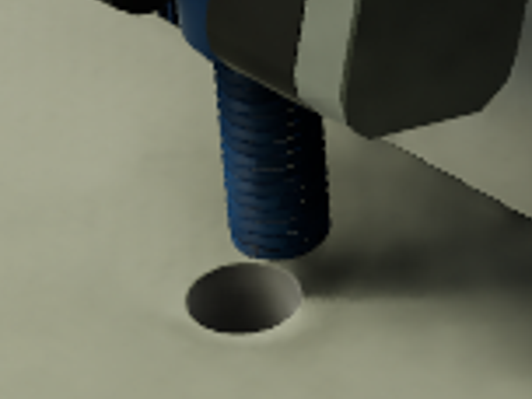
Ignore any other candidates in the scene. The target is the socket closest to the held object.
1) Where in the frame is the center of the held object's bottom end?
(280, 230)
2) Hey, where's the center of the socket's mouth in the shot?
(243, 296)
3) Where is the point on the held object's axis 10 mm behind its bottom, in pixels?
(271, 128)
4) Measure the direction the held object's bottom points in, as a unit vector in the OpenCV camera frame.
[0.14, 0.77, 0.62]
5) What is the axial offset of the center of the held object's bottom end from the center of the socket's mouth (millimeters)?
4
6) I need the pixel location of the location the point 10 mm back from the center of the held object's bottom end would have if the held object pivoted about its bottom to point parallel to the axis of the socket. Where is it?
(270, 127)
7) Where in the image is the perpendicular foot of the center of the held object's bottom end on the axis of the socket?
(239, 254)
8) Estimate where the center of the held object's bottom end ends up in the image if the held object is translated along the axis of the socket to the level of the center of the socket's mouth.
(284, 272)
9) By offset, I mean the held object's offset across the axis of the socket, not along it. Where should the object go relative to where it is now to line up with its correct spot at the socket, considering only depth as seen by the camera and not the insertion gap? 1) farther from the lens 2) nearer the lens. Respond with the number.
2
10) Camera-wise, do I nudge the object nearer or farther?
nearer
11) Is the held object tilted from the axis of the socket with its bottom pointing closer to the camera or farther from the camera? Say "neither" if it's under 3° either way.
neither
